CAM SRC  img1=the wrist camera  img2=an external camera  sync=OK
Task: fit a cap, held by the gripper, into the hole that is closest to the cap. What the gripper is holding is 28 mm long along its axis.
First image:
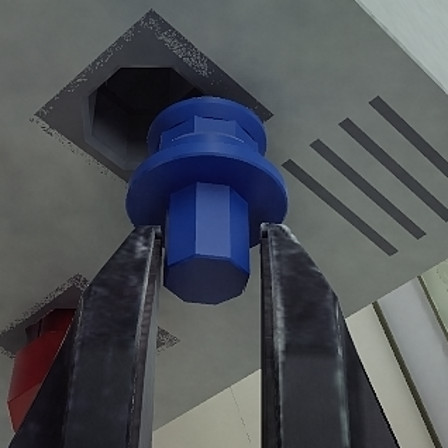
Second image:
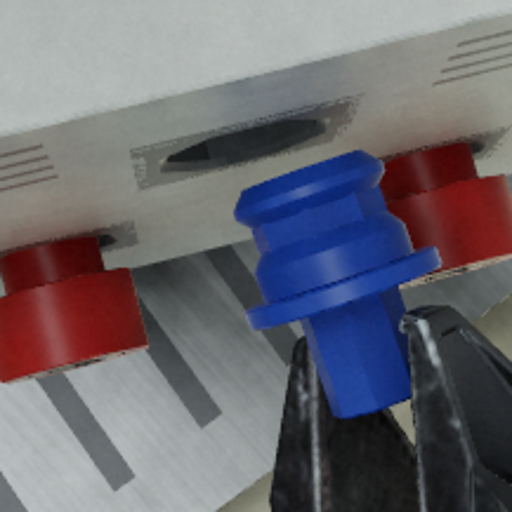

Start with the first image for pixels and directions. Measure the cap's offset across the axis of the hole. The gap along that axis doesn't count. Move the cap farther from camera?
Yes
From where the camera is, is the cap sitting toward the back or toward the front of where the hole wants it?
front
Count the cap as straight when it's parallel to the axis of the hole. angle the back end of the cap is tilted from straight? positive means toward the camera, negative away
-8°
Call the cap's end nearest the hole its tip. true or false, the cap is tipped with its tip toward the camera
true
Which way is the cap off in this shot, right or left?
It's off to the right.
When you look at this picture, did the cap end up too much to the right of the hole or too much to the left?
right
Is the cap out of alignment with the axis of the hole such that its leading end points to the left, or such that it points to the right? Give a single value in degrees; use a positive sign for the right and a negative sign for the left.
+1
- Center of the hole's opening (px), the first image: (147, 118)
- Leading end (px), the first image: (207, 131)
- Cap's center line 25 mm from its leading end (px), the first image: (206, 263)
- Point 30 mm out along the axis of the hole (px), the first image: (139, 251)
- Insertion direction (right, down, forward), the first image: [0.01, -0.64, 0.77]
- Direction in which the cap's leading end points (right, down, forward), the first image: [0.03, -0.74, 0.67]
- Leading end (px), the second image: (301, 170)
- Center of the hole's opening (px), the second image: (242, 144)
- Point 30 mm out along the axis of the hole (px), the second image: (306, 388)
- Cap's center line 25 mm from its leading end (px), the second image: (374, 377)
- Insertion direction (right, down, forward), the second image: [-0.25, -0.95, 0.19]
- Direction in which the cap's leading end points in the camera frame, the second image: [-0.33, -0.94, 0.07]
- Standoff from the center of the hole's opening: 6.1 mm
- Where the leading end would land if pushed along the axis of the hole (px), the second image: (287, 119)
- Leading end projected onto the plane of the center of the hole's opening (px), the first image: (206, 107)
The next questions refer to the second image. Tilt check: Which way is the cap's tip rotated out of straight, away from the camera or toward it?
The tip is rotated 7° toward the camera.
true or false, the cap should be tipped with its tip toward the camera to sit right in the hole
false
